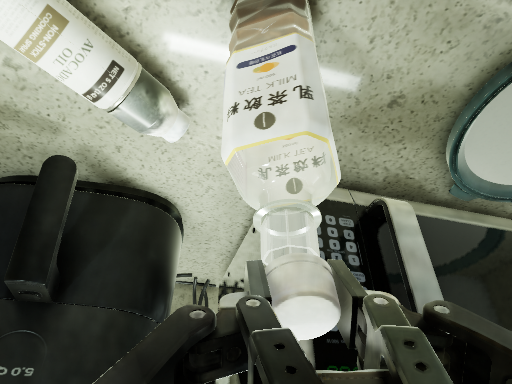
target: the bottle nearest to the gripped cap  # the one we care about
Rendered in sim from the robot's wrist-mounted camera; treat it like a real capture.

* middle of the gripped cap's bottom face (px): (296, 276)
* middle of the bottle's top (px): (290, 259)
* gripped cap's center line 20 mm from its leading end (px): (302, 315)
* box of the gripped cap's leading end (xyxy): [260, 252, 331, 298]
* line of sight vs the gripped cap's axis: 50 degrees
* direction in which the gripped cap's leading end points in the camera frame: [-0.05, -0.59, 0.80]
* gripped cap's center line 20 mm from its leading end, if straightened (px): (299, 322)
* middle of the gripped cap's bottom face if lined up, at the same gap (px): (291, 274)
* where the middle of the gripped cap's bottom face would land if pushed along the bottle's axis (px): (294, 262)
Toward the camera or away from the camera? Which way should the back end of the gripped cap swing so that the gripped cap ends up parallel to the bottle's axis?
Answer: away
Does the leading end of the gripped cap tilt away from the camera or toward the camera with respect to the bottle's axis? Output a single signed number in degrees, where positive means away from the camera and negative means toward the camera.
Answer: 16
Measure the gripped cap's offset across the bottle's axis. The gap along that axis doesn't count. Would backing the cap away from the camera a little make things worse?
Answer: Yes
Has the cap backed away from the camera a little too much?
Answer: Yes
